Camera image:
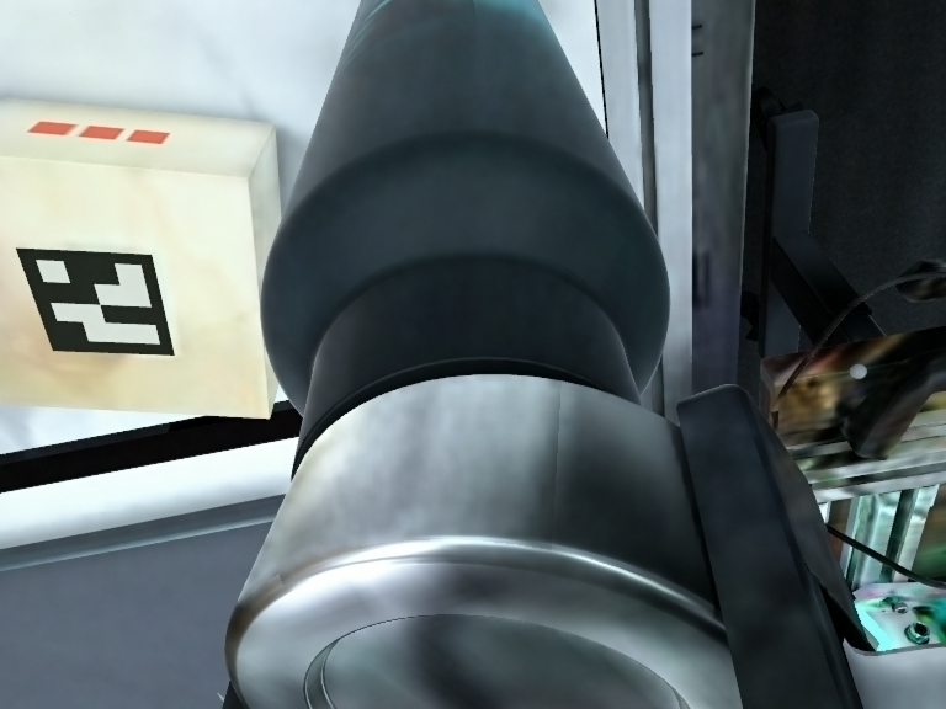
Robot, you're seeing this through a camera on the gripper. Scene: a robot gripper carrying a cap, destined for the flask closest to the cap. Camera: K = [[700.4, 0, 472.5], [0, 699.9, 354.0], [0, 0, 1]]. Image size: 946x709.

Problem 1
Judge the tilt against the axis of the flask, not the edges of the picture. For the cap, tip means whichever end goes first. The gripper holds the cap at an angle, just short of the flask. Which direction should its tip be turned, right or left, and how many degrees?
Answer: Left, 10 degrees

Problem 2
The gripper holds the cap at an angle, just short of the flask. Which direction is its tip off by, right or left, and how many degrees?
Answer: Right, 10 degrees

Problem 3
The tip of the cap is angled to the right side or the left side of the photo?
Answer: It is angled to the right side.

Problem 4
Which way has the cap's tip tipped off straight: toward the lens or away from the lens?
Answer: Away from the lens, by 2°.

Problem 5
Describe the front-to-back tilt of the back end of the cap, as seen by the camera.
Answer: Leaning toward the camera

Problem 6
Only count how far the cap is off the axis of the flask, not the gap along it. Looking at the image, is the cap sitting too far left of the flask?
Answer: No

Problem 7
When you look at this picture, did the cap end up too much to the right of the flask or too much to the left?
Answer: right

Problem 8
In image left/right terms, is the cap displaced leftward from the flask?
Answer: No
